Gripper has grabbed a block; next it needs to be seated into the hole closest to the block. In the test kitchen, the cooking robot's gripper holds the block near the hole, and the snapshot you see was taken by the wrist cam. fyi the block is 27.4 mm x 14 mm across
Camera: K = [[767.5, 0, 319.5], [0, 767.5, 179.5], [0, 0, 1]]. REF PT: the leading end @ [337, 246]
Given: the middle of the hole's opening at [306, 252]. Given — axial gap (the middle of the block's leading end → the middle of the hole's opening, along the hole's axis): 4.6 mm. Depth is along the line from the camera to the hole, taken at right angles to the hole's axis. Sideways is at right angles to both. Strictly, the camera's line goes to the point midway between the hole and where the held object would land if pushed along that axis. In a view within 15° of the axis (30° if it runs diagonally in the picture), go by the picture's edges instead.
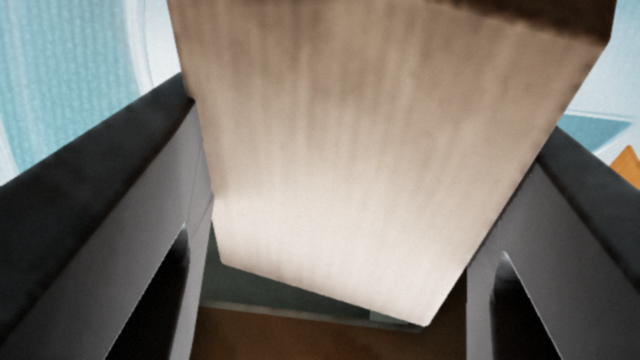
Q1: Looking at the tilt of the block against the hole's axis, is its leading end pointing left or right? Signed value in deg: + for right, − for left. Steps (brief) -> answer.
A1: Leading end at [337, 246]
30 mm back along its center line: [358, 132]
If it were straight, that would be at [390, 142]
The difference has a component of 33.2 px left
At about 10.64 px/mm, that's 33.2 / 10.64 = 3.1 mm
Its tail end leans asin(3.1 / 30) = 6° that way, so its leading end points right
Final answer: 6
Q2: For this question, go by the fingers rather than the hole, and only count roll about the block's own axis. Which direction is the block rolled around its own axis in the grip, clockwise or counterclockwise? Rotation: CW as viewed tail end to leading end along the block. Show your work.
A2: Across its leading end, its midline runs from [237, 216] to [440, 277]
Square in the fingers, that would run from [232, 236] to [443, 256]
So it's rolled about 12° clockwise
Final answer: clockwise
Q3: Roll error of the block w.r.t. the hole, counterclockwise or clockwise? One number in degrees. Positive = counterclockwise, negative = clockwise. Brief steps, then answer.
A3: Across its leading end, its midline runs from [237, 216] to [440, 277]
Matched to the hole, that would run from [232, 236] to [443, 256]
So it's rolled about 12° clockwise
Final answer: -12
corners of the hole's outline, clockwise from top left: [205, 183], [415, 212], [411, 325], [186, 297]
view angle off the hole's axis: 20°
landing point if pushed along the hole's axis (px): [332, 257]
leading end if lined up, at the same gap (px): [310, 241]
